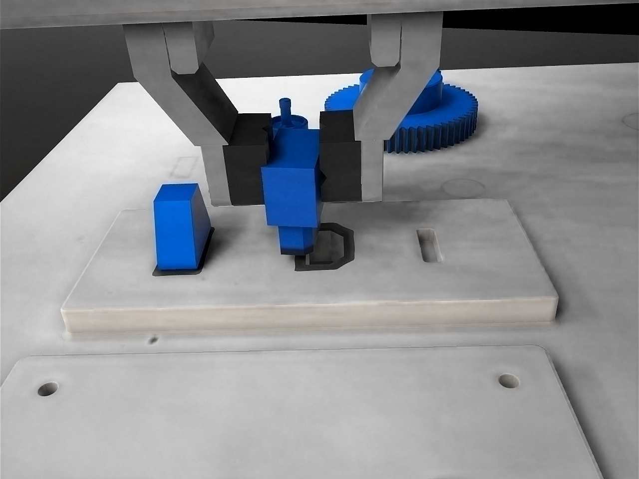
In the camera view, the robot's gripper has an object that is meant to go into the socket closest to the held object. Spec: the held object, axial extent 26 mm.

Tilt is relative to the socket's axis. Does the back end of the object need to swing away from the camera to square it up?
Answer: Yes
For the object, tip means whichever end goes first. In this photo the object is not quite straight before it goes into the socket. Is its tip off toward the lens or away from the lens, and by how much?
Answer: Away from the lens, 3.5°
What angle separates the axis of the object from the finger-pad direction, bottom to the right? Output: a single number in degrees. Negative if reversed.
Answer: 0.0
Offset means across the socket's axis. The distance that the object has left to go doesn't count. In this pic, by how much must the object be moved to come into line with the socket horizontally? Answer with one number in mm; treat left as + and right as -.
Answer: -6 mm
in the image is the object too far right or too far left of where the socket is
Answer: too far left
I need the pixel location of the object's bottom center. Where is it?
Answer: (302, 236)
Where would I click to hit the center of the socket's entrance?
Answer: (324, 245)
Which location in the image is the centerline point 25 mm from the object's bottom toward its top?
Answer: (295, 150)
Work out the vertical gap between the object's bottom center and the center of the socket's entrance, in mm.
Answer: 3 mm
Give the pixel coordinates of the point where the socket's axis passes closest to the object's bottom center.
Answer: (324, 235)
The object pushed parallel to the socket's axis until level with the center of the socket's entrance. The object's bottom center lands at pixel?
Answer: (302, 246)
